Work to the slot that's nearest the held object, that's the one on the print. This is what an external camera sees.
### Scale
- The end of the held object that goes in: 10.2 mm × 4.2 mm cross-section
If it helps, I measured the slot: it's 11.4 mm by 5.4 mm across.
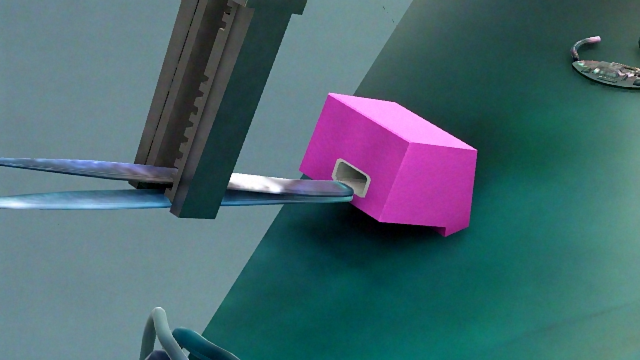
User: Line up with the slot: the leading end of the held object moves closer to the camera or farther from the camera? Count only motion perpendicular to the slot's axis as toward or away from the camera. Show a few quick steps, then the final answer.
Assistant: Leading end at x=346, y=190, slot at x=351, y=177
Gap along the axis ≈ 3.9 mm
Pushed straight in, it lands at x=356, y=191
Its miss has a component of 6.8 px closer to the camera
Scale that way ≈ 2.81 px/mm
Offset = 6.8 / 2.81 = 2.4 mm
So: farther

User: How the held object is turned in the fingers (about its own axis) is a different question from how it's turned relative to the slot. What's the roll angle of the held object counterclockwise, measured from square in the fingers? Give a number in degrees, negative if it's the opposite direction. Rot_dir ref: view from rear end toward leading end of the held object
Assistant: +2

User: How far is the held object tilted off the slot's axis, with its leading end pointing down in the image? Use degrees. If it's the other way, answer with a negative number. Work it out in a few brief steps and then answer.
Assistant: Leading end at x=346, y=190
50 mm back along its center line: x=211, y=188
If it were straight, that would be at x=217, y=178
The difference has a component of 10.4 px down in the image
At about 3.98 px/mm, that's 10.4 / 3.98 = 2.6 mm
Its rear end leans asin(2.6 / 50) = 3° that way, so its leading end points up in the image
So: -3

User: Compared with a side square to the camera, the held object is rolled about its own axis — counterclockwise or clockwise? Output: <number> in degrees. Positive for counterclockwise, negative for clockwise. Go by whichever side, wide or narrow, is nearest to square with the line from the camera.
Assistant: -22

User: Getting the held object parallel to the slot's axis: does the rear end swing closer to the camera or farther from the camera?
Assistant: closer

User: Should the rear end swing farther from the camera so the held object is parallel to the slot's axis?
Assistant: no
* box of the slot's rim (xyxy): [333, 160, 368, 195]
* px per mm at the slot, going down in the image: 3.7
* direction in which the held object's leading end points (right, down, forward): [0.69, 0.02, 0.72]
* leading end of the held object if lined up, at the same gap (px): x=341, y=176
